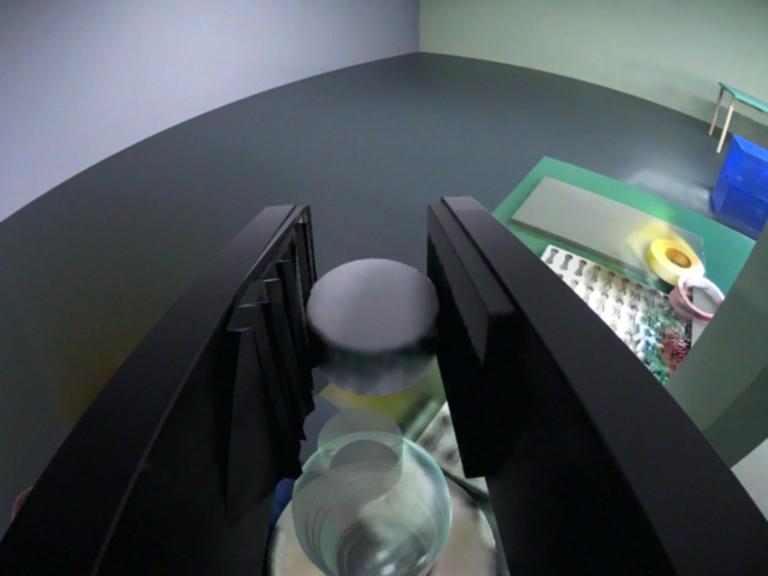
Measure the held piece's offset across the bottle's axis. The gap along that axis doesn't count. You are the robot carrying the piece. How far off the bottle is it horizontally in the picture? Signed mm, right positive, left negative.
+5.6 mm
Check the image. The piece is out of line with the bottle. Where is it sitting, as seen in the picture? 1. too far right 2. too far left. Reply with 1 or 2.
1
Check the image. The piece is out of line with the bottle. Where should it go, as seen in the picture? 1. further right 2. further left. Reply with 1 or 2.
2
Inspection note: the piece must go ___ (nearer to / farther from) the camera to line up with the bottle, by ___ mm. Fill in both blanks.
Nearer to, 6.5 mm
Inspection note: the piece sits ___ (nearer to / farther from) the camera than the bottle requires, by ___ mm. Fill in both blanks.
Farther from, 6.5 mm
